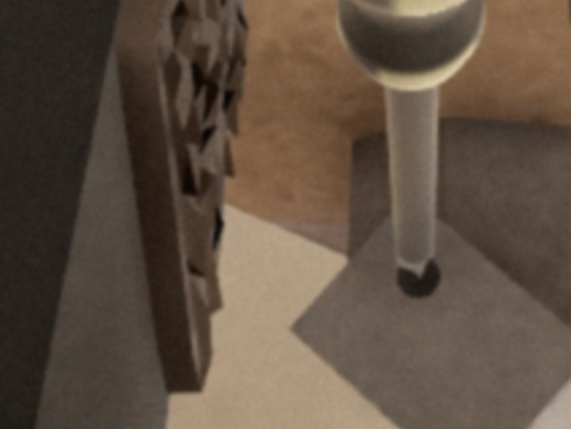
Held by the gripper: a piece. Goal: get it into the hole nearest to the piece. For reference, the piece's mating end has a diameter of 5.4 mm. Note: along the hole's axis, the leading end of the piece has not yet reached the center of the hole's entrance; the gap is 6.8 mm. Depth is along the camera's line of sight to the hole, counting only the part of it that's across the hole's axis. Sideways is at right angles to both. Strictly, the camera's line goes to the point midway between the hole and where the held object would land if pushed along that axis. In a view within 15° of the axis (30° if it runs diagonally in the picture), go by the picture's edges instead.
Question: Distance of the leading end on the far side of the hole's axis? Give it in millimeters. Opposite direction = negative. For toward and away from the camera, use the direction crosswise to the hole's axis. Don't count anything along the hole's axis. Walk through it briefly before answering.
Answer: Leading end at x=415, y=268, hole at x=418, y=276
Gap along the axis ≈ 6.8 mm
Pushed straight in, it lands at x=421, y=278
Its miss has a component of 3.6 px towards the camera
Scale that way ≈ 6.58 px/mm
Offset = 3.6 / 6.58 = 0.5 mm
So: -0.5

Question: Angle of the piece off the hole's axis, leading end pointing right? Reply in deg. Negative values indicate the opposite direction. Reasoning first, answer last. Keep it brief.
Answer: Leading end at x=415, y=268
50 mm back along its center line: x=413, y=167
If it were straight, that would be at x=355, y=171
The difference has a component of 51.2 px right
At about 8.6 px/mm, that's 51.2 / 8.6 = 6.0 mm
Its back end leans asin(6.0 / 50) = 7° that way, so its leading end points left
So: -7
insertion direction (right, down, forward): [0.20, 0.26, 0.94]
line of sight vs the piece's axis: 14 deg
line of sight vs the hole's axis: 15 deg
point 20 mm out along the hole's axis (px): x=398, y=243
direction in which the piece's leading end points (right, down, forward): [0.07, 0.27, 0.96]
